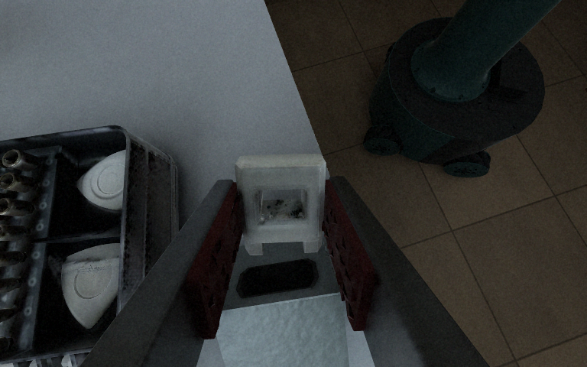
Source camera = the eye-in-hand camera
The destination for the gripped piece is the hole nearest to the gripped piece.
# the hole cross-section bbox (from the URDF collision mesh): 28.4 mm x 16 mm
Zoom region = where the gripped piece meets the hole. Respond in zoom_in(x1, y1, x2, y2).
zoom_in(150, 107, 410, 367)
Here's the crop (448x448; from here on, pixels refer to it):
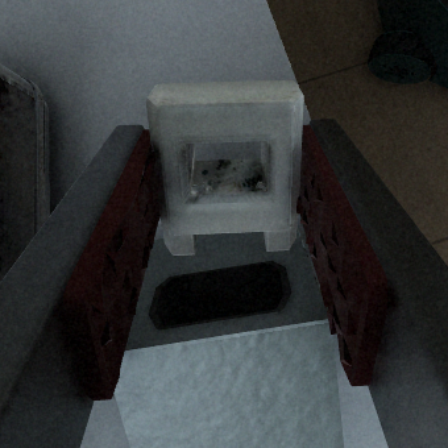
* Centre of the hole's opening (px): [220, 292]
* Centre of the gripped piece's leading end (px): [231, 240]
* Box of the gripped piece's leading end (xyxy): [164, 221, 297, 261]
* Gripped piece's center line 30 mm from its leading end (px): [225, 106]
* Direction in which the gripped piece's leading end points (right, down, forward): [0.02, 0.92, 0.39]
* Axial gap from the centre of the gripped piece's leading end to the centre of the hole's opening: 13.4 mm
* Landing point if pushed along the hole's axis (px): [240, 293]
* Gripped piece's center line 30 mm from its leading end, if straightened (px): [207, 102]
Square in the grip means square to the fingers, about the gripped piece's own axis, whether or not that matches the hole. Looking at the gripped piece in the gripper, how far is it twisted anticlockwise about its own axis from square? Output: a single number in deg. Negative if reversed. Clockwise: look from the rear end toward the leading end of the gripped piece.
0
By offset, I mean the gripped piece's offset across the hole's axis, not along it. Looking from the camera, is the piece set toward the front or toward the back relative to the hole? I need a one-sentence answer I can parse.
It is set toward the front.
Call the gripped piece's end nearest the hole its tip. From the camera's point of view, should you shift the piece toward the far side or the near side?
The far side
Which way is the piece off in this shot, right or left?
It's off to the right.
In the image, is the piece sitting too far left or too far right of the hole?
Right
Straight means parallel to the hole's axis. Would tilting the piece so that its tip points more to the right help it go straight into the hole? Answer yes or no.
yes
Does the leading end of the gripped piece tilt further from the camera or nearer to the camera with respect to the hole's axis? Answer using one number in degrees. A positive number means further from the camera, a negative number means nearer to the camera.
9
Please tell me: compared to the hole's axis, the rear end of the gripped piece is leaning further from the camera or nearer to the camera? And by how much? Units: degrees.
Nearer, 9°
